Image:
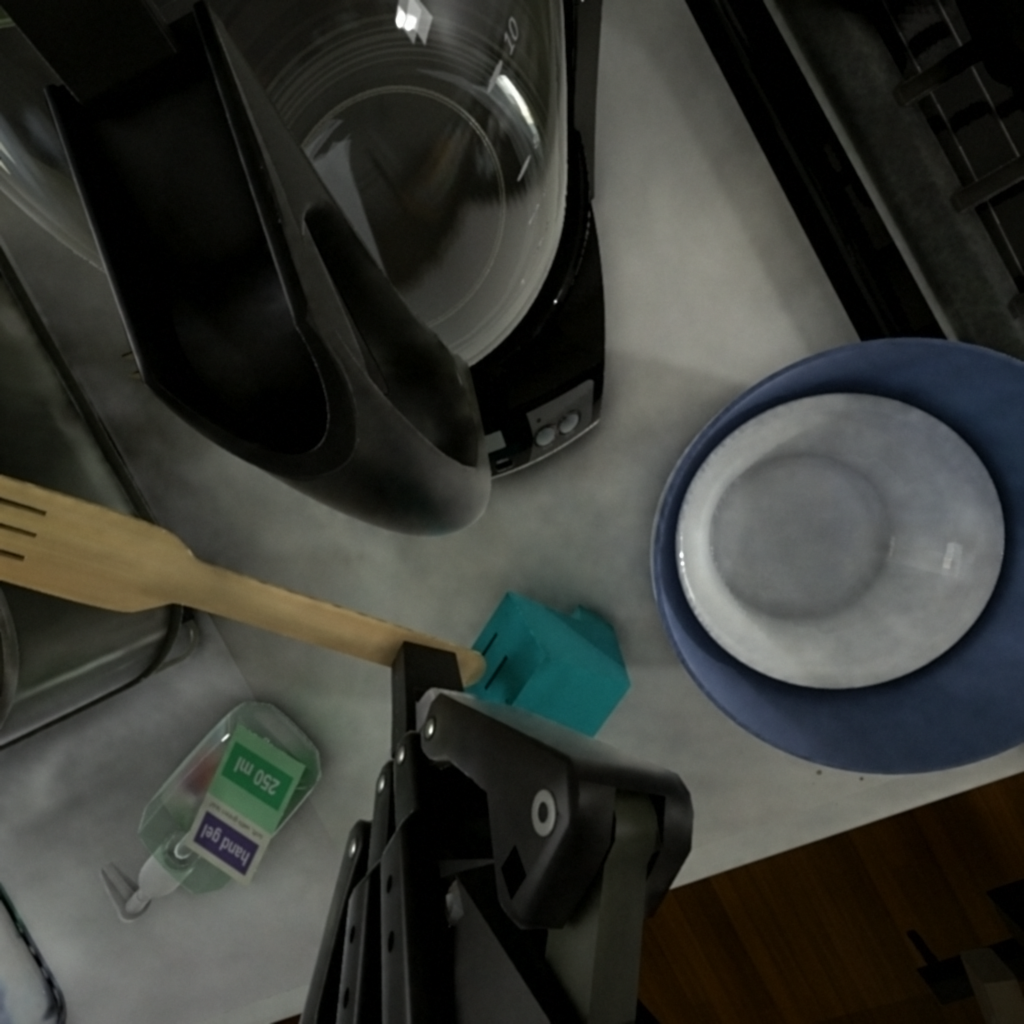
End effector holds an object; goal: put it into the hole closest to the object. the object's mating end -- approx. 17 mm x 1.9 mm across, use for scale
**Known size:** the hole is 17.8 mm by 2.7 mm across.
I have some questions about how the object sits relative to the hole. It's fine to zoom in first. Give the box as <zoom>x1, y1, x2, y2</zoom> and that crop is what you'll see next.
<zoom>320, 550, 550, 780</zoom>
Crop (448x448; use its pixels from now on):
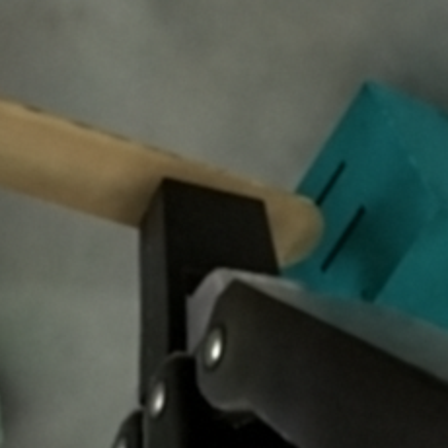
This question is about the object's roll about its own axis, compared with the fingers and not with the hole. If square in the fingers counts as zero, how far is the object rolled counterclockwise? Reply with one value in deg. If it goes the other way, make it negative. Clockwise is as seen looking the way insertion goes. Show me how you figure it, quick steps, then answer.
Across its leading end, its midline runs from (305, 260) to (328, 224)
Square in the fingers, that would run from (304, 257) to (329, 226)
So it's rolled about 9° counterclockwise
Answer: 9
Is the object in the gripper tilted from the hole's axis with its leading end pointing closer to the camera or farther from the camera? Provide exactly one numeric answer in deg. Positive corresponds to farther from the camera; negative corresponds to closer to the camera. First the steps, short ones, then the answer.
If it were straight, the object would be seen about 60° from end-on
It's seen about 58° from end-on
Its rear end leans 60 - 58 = 2° closer to the camera, so its leading end points farther from the camera
Answer: 2
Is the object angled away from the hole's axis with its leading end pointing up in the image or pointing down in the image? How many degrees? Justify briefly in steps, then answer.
Leading end at (316, 242)
50 mm back along its center line: (97, 174)
If it were straight, that would be at (94, 176)
The difference has a component of 3.0 px up in the image
At about 5.83 px/mm, that's 3.0 / 5.83 = 0.5 mm
Its rear end leans asin(0.5 / 50) = 1° that way, so its leading end points down in the image
Answer: 1° down
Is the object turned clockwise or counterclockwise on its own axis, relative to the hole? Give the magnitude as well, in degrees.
2° counterclockwise
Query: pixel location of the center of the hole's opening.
(343, 239)
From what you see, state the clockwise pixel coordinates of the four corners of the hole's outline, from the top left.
(362, 203), (366, 211), (323, 275), (320, 266)
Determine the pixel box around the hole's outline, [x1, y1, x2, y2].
[320, 203, 366, 275]
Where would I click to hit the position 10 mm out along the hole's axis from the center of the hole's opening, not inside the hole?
(304, 227)
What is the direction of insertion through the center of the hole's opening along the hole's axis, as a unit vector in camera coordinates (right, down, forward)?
[0.80, 0.42, 0.44]
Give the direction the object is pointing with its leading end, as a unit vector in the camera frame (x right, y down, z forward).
[0.78, 0.43, 0.45]
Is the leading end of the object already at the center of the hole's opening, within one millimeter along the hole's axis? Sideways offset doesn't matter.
No
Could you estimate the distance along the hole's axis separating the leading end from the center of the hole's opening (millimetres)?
6.0
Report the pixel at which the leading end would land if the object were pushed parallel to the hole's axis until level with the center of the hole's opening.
(339, 249)
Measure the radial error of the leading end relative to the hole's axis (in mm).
2.1
